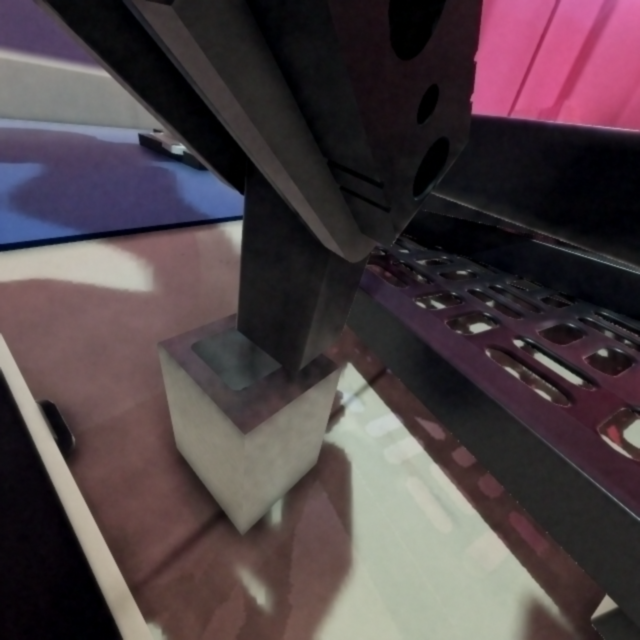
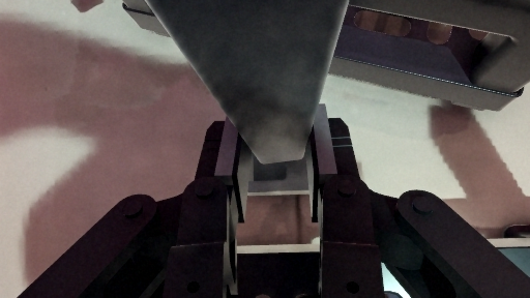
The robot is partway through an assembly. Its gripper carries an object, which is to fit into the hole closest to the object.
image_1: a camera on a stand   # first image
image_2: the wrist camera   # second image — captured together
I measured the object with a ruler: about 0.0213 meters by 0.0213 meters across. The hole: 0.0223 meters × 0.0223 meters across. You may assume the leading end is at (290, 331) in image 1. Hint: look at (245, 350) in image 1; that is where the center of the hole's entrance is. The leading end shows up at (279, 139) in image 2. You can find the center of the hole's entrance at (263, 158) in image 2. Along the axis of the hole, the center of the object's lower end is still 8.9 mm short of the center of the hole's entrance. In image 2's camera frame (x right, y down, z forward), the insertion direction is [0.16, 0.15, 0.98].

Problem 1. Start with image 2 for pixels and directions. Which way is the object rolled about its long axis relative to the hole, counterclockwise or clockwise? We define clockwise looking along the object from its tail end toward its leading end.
Counterclockwise

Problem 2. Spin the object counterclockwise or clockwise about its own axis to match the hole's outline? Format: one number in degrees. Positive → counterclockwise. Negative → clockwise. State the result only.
-5

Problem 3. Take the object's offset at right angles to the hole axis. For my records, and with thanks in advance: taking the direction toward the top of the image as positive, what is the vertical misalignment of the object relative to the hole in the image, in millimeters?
+7.7 mm

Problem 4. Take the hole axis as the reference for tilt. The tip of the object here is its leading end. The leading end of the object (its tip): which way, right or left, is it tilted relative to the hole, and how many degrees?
Left, 5°

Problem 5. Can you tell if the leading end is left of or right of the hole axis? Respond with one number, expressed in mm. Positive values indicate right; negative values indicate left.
9.0

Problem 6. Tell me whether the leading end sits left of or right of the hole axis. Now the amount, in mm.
Right, 9.0 mm

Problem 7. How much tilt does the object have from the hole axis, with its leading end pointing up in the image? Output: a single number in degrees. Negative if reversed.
0

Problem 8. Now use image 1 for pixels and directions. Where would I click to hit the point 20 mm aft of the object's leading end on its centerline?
(304, 266)

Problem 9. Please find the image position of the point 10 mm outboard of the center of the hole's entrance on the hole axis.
(246, 321)

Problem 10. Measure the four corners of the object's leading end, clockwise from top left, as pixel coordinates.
(231, 327), (287, 298), (343, 335), (293, 375)

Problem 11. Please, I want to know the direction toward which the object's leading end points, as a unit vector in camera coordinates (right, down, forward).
[-0.22, 0.76, 0.61]

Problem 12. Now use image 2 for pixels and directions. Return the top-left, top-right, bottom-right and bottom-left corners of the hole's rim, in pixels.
(241, 137), (285, 135), (286, 180), (242, 181)

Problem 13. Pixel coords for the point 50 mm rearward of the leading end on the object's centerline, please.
(275, 115)

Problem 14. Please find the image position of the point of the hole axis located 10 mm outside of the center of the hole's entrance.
(260, 155)

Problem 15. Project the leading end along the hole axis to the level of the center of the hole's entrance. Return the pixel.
(281, 142)

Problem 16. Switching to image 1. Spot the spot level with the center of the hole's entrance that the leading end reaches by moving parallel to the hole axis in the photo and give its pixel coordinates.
(287, 356)
